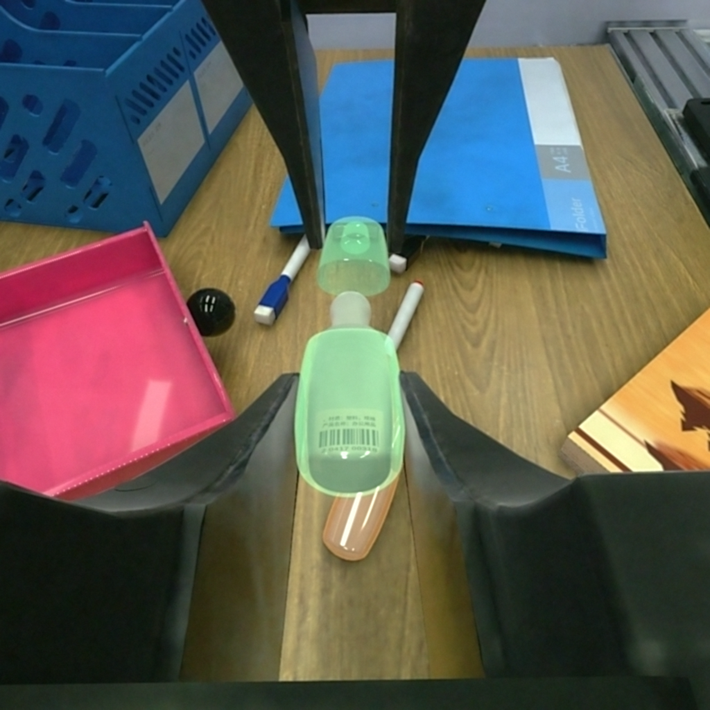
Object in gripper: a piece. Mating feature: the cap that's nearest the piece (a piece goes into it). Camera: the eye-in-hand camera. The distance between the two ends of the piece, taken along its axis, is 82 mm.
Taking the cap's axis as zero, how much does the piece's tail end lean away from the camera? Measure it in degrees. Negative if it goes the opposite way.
-3
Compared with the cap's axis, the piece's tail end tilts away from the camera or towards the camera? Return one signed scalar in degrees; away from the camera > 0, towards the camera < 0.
-3
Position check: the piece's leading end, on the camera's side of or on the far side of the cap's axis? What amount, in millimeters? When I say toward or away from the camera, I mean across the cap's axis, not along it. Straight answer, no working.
Far side, 2.1 mm
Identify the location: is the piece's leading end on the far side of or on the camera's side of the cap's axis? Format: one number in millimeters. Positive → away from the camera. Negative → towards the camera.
2.1
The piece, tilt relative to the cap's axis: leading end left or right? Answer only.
Left
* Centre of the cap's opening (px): (353,278)
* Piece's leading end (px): (350,291)
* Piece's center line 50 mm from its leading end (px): (349,385)
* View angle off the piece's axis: 29°
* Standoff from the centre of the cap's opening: 4.8 mm
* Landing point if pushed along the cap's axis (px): (351,283)
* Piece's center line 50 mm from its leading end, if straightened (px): (344,394)
